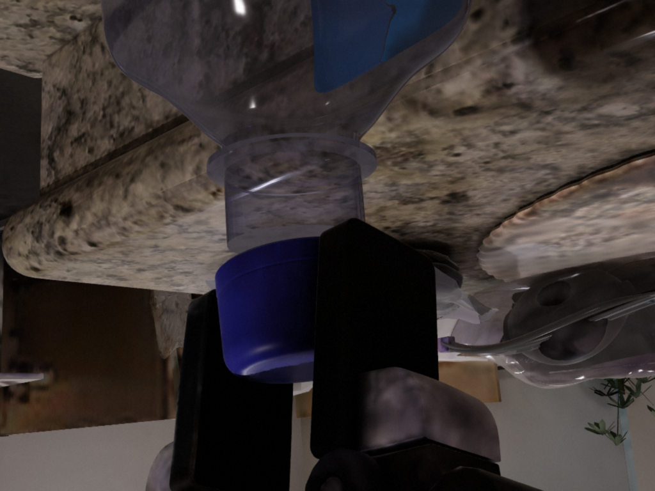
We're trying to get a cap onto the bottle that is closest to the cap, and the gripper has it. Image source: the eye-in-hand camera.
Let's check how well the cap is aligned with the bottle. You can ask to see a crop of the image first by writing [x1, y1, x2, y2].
[150, 150, 420, 420]
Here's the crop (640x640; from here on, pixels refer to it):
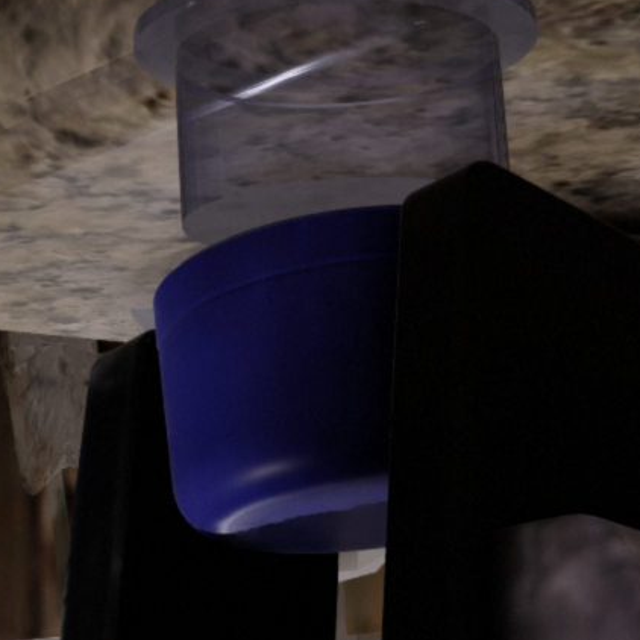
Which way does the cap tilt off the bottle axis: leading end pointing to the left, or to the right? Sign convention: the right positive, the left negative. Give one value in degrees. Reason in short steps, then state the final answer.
Leading end at (354, 280)
10 mm back along its center line: (370, 404)
If it were straight, that would be at (361, 409)
The difference has a component of 8.4 px to the right
At about 13.24 px/mm, that's 8.4 / 13.24 = 0.6 mm
Its rear end leans asin(0.6 / 10) = 3° that way, so its leading end points to the left
Answer: -3
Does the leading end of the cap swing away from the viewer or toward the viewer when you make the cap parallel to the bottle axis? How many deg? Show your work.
If it were straight, the cap would be seen about 78° from end-on
It's seen about 70° from end-on
Its rear end leans 78 - 70 = 8° toward the viewer, so its leading end points away from the viewer
Answer: 8° toward
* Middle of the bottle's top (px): (348, 220)
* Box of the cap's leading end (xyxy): [152, 200, 550, 347]
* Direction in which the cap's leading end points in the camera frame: [-0.13, -0.92, 0.37]
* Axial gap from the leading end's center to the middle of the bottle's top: 4.9 mm
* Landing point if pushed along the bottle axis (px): (350, 219)
